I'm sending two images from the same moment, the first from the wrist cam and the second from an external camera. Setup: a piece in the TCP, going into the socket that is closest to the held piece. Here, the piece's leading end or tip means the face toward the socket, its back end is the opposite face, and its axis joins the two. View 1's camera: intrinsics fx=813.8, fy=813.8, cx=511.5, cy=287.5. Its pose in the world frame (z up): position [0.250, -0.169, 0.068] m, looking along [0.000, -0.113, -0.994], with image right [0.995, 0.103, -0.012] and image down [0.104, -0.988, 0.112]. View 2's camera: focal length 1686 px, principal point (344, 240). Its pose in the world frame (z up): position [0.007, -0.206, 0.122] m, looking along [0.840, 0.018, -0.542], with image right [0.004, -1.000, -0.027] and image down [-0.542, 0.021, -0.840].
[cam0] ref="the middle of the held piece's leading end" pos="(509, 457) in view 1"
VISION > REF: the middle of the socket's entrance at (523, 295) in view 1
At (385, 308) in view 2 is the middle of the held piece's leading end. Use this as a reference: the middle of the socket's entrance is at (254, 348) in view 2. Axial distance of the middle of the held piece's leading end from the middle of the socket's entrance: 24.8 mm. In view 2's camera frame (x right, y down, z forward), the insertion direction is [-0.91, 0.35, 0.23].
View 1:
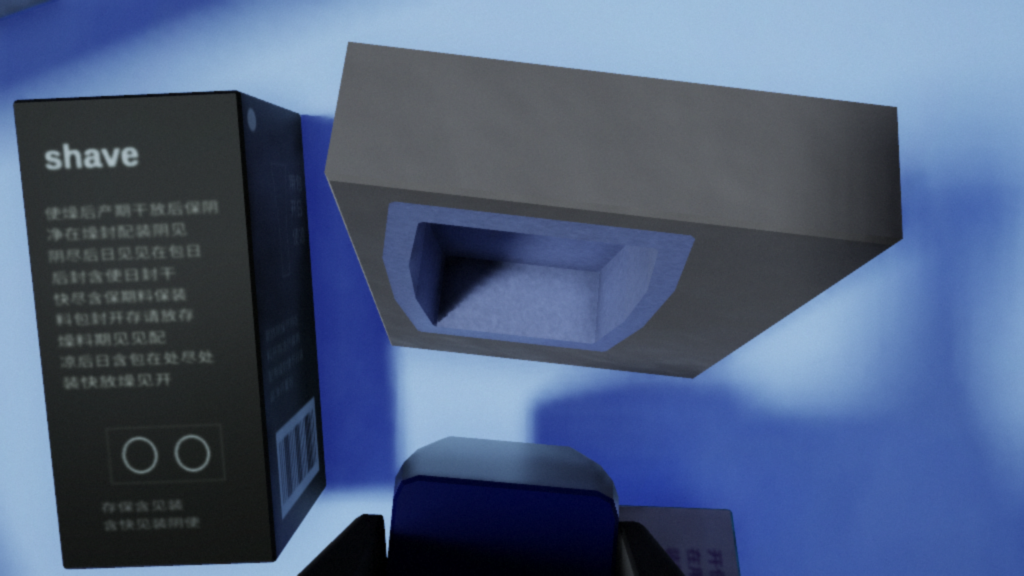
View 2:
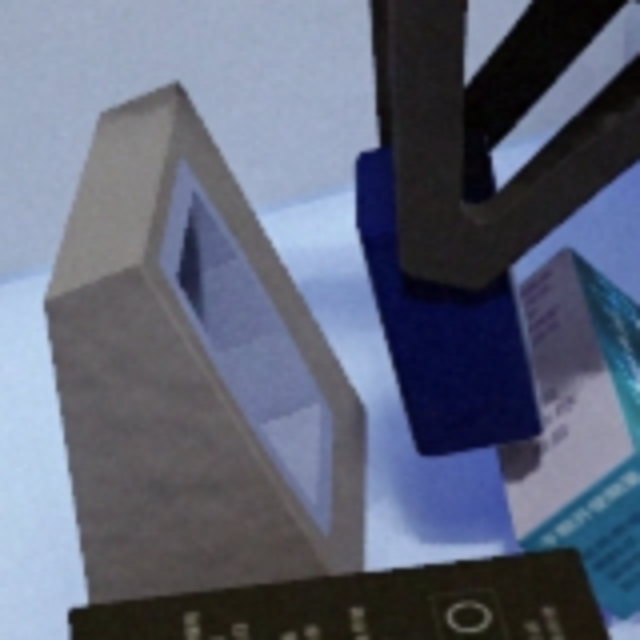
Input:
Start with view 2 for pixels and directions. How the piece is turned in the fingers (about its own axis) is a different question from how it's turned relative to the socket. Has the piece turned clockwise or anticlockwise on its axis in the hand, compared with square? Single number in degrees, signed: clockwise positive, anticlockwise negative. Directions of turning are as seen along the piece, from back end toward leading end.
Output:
1
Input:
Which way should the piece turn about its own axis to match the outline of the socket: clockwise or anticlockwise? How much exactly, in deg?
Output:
Clockwise, 2°
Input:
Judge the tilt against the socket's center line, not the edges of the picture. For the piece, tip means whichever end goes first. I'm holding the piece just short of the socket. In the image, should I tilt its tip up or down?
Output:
Down
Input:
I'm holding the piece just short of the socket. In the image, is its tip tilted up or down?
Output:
Up
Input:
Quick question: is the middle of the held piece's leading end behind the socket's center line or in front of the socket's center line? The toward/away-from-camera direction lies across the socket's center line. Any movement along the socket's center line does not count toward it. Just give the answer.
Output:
Behind
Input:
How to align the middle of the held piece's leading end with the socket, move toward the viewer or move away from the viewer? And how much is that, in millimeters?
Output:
Toward, 1.3 mm
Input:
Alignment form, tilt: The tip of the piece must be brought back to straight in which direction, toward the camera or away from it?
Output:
The tip must be brought back 7° away from the camera.
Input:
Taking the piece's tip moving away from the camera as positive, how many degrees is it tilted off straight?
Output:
-7°
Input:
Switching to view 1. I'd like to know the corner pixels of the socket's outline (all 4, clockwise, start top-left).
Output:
(399, 219), (677, 250), (605, 345), (421, 324)
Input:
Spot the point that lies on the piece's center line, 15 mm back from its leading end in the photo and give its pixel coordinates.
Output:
(500, 560)
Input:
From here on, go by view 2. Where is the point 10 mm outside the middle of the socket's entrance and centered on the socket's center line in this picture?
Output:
(304, 329)
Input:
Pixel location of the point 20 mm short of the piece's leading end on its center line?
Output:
(496, 286)
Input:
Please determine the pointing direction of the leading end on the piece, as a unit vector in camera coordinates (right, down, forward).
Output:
[-0.97, 0.19, 0.11]
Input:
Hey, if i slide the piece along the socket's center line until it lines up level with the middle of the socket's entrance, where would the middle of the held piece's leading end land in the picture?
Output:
(259, 355)
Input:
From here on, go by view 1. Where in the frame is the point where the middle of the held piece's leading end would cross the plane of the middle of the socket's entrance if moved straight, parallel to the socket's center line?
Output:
(524, 298)
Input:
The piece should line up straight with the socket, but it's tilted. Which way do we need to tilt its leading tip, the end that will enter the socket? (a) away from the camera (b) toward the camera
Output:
a
